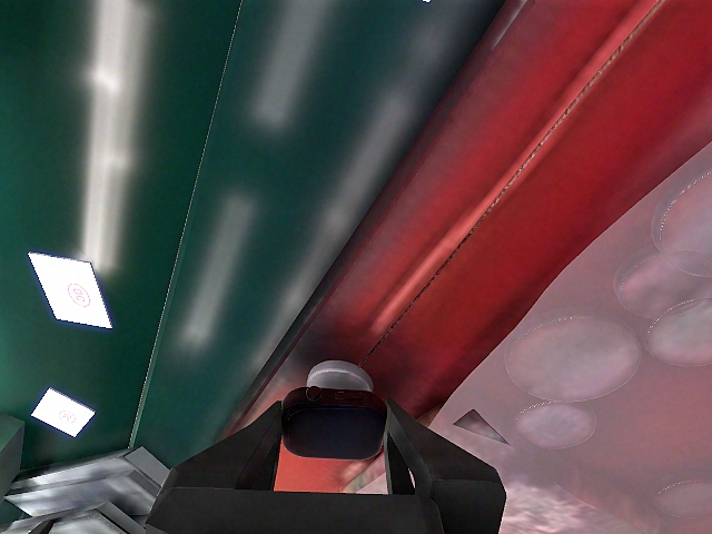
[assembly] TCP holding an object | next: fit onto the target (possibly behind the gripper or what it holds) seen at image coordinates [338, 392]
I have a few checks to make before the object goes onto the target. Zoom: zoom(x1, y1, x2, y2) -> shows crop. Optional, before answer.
zoom(240, 340, 380, 480)
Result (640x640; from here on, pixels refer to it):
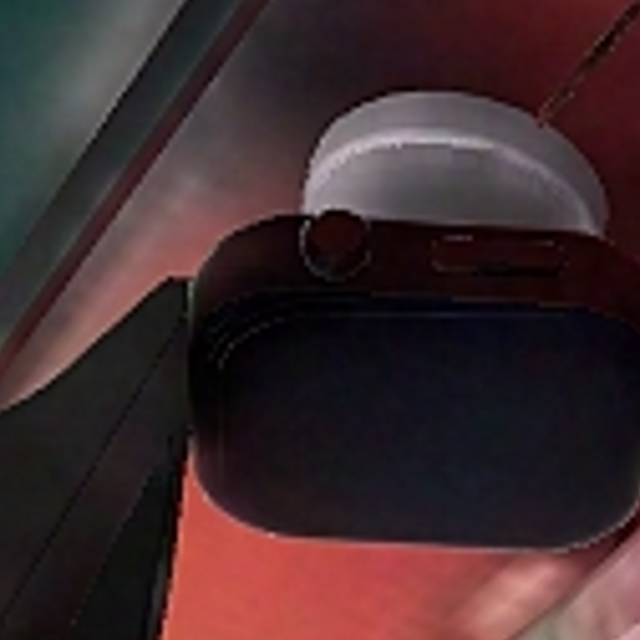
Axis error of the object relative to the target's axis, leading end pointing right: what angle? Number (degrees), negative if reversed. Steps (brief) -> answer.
Leading end at (428, 331)
10 mm back along its center line: (422, 425)
If it were straight, that would be at (408, 424)
The difference has a component of 14.4 px right
At about 11.01 px/mm, that's 14.4 / 11.01 = 1.3 mm
Its rear end leans asin(1.3 / 10) = 7° that way, so its leading end points left
Answer: -7
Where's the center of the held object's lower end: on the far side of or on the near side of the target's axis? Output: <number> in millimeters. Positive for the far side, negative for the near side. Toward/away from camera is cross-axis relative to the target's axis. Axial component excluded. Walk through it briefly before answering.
Leading end at (428, 331), target at (449, 239)
Gap along the axis ≈ 9.4 mm
Pushed straight on, it lands at (446, 249)
Its miss has a component of 10.9 px to the far side
Scale that way ≈ 6.39 px/mm
Offset = 10.9 / 6.39 = 1.7 mm
Answer: 1.7
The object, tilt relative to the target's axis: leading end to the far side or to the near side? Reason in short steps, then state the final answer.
Leading end at (428, 331)
10 mm back along its center line: (422, 425)
If it were straight, that would be at (408, 424)
The difference has a component of 1.6 px to the near side
At about 6.3 px/mm, that's 1.6 / 6.3 = 0.3 mm
Its rear end leans asin(0.3 / 10) = 2° that way, so its leading end points to the far side
Answer: far side
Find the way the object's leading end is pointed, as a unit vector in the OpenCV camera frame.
[0.02, -0.60, 0.80]
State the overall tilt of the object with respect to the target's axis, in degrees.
8
